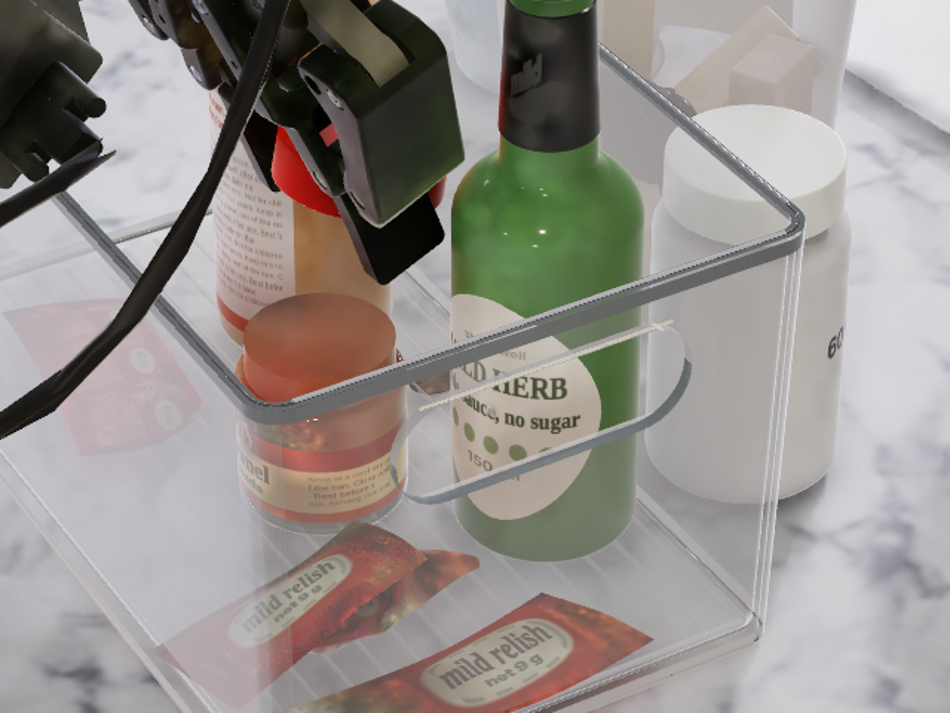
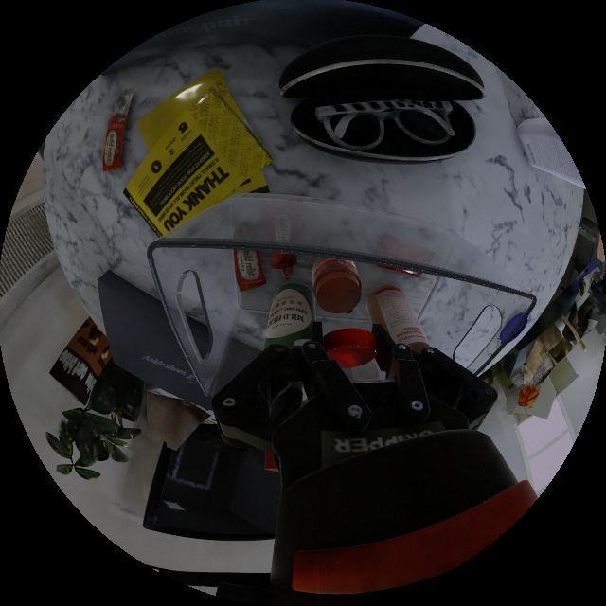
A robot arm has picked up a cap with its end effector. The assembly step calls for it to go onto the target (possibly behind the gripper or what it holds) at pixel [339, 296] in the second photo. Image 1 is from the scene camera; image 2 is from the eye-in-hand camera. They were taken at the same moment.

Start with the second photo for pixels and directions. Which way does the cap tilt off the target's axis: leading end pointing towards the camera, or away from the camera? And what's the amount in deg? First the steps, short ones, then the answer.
If it were straight, the cap would be seen about 51° from end-on
It's seen about 61° from end-on
Its rear end leans 61 - 51 = 10° away from the camera, so its leading end points towards the camera
=> towards, 10 degrees
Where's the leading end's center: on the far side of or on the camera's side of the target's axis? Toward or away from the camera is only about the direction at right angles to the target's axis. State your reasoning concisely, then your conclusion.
The second photo: leading end at x=346, y=343, target at x=339, y=296
The first photo: leading end at x=357, y=181, target at x=319, y=336
Let g be the gap along the axis, d the offset away from the second photo's camera, and s the offset to the right in the second photo
s ≈ -0.7 mm
In the second photo it looks 36.8 mm out along the axis: 0.61 g + 0.79 d = 36.8
In the first photo it looks 10.9 mm across the axis (right is positive): 0.66 d - 0.75 s = 10.9
Solving: g = 40.0 mm, d = 15.7 mm
=> far side
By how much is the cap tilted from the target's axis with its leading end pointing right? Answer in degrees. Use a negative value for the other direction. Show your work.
Leading end at x=346, y=343
10 mm back along its center line: x=348, y=354
If it were straight, that would be at x=348, y=353
The difference has a component of 0.6 px left
At about 1.32 px/mm, that's 0.6 / 1.32 = 0.5 mm
Its rear end leans asin(0.5 / 10) = 3° that way, so its leading end points right
=> +3
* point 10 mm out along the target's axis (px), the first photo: x=318, y=304
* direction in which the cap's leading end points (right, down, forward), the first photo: [-0.15, 0.86, 0.48]
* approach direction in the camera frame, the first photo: [0.00, 0.81, 0.58]
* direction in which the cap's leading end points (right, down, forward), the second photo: [0.02, -0.76, 0.65]
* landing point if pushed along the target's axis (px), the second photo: x=341, y=310
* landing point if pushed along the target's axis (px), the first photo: x=360, y=310
